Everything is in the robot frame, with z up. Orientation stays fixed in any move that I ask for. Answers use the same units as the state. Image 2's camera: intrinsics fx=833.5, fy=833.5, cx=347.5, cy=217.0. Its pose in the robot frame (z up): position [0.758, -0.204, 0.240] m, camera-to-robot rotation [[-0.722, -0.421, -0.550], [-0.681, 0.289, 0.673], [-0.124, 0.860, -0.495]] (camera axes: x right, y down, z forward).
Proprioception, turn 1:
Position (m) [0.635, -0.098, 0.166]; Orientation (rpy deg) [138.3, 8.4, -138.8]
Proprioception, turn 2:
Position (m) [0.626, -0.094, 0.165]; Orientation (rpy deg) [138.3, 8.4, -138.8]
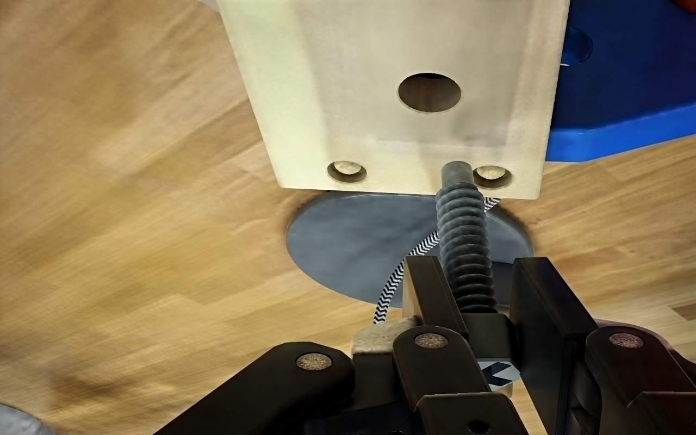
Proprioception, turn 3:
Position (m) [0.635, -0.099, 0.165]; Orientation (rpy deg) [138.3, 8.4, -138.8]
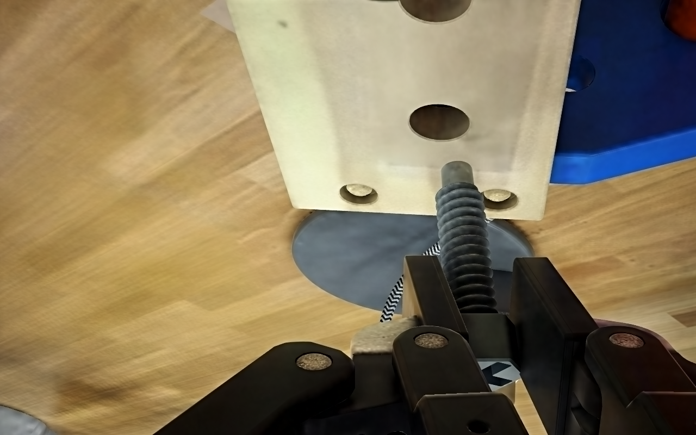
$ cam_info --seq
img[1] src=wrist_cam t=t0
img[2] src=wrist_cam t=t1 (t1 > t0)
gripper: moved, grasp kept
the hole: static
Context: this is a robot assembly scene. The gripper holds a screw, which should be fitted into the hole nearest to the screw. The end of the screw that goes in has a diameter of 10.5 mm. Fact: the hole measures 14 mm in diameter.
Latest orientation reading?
[138.3, 8.4, -138.8]
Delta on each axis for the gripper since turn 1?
[0.000, -0.001, -0.001]
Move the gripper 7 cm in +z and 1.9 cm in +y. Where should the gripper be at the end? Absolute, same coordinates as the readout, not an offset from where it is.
[0.635, -0.080, 0.235]
